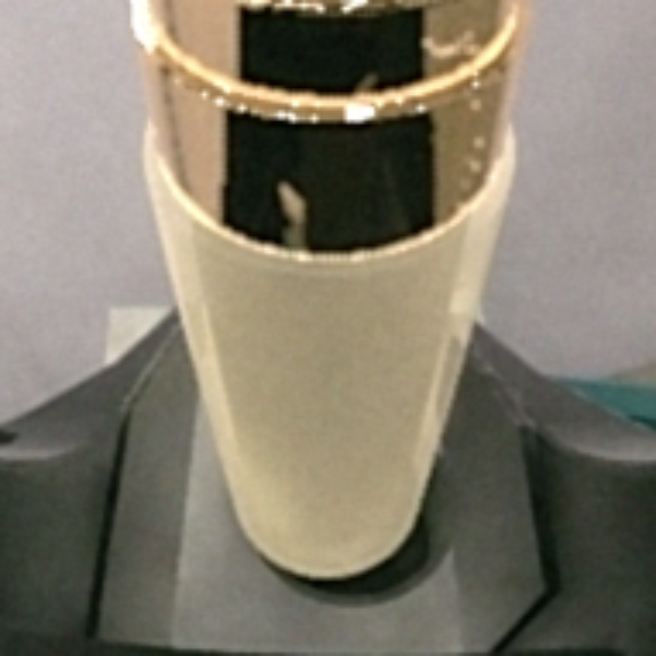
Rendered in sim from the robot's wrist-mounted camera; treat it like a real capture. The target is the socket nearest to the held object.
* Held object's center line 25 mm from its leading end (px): (326, 447)
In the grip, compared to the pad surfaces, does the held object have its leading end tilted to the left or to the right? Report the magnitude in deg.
0 degrees
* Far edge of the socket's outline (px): (355, 419)
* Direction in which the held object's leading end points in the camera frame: [-0.03, 0.62, 0.78]
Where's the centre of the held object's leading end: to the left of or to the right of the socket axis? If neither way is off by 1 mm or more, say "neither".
Left
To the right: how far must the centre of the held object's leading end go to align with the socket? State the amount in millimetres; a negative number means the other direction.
+6.0
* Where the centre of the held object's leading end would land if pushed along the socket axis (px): (326, 491)
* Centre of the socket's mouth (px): (352, 504)
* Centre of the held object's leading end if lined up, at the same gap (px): (352, 504)
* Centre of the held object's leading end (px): (326, 490)
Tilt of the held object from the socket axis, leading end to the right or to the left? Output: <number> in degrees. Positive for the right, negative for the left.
0
